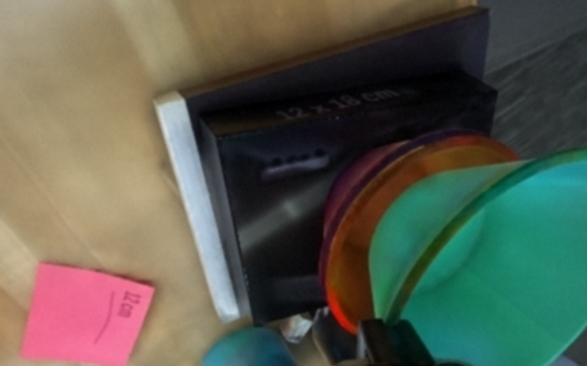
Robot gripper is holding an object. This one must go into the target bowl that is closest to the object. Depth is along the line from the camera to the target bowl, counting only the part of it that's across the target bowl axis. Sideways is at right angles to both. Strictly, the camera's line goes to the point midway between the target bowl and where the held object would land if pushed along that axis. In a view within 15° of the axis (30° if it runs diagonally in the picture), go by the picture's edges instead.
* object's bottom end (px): [426, 235]
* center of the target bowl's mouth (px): [433, 252]
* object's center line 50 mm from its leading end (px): [504, 296]
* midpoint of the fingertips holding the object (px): [382, 344]
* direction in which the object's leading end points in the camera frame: [-0.42, -0.55, 0.72]
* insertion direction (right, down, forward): [-0.39, -0.58, 0.72]

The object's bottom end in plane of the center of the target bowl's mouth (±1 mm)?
no
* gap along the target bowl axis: 12.6 mm
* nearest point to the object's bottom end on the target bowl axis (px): [447, 265]
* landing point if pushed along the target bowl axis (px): [411, 222]

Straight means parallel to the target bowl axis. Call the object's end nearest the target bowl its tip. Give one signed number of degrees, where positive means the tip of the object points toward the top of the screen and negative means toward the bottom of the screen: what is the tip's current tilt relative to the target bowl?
-3

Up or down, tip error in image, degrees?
Down 3°

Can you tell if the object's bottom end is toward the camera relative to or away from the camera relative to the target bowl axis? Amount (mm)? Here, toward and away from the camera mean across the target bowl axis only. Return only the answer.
toward, 26.6 mm

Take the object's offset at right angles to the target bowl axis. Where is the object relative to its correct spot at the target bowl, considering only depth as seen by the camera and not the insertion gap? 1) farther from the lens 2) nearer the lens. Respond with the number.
2

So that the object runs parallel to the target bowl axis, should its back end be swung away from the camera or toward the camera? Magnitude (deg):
toward, 1°

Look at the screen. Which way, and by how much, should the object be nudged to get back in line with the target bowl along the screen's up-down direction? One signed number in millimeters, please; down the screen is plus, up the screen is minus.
+3.7 mm

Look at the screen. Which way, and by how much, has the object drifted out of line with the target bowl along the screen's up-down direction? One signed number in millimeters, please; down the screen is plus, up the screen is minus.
-3.7 mm
